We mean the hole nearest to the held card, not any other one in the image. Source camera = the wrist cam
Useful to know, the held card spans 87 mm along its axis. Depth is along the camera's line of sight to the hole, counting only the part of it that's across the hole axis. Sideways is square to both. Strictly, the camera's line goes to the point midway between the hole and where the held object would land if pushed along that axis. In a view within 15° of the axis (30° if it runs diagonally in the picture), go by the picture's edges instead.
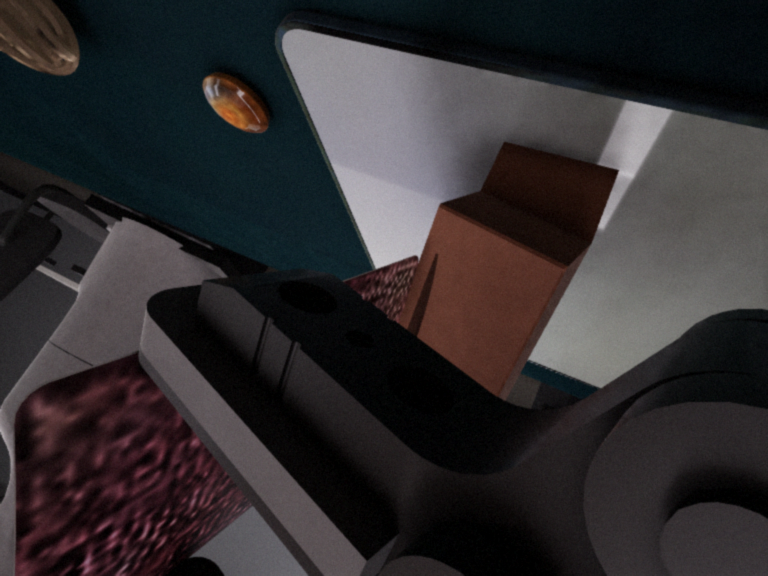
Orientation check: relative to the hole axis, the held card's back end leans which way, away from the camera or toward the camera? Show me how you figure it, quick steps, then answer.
Leading end at (384, 348)
50 mm back along its center line: (247, 436)
If it were straight, that would be at (237, 450)
The difference has a component of 15.3 px toward the camera
At about 2.97 px/mm, that's 15.3 / 2.97 = 5.2 mm
Its back end leans asin(5.2 / 50) = 6° that way, so its leading end points away from the camera
Answer: toward
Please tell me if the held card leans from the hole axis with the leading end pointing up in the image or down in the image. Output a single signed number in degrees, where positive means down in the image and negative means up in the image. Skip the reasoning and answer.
1
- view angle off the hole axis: 39°
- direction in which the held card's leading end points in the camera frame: [0.49, -0.21, 0.85]
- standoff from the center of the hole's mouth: 9.9 mm
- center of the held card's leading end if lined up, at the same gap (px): (388, 358)
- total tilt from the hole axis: 6°
